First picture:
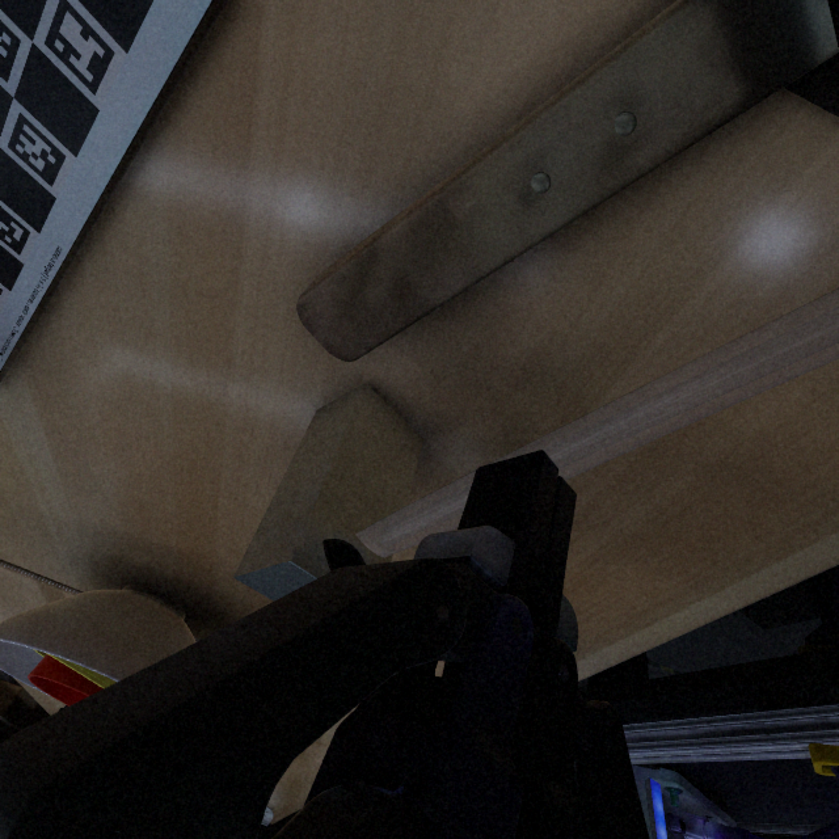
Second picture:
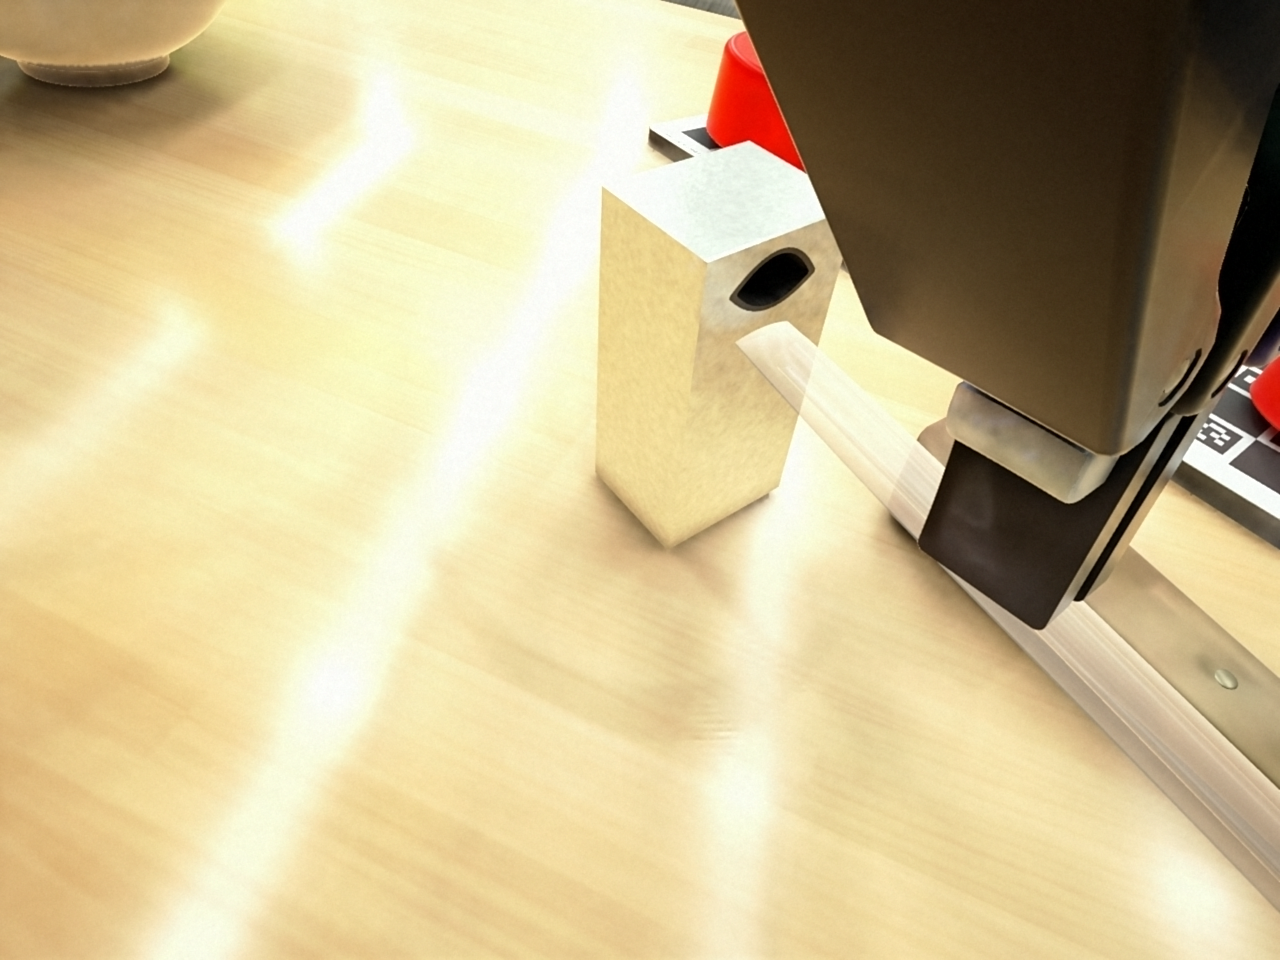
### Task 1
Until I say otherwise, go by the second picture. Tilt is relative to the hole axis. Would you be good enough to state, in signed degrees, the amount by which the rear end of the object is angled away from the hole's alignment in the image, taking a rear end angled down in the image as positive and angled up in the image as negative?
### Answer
+7°

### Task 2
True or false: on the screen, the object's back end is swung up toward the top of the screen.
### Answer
False

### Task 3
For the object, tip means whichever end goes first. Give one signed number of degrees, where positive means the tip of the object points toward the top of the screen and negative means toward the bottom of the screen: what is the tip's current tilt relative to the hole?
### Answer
7

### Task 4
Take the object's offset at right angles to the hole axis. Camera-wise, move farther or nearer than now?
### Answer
Nearer

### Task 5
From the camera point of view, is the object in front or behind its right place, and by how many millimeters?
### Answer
Behind, 1.8 mm

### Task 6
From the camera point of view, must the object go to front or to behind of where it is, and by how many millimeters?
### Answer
To front, 1.8 mm

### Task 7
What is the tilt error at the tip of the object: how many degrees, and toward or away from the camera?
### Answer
7° toward the camera

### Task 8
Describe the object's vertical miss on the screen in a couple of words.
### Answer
Too far down

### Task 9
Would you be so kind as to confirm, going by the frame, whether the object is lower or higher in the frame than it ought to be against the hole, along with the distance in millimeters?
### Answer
Lower, 8.5 mm

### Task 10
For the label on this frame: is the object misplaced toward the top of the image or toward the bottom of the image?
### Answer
Bottom
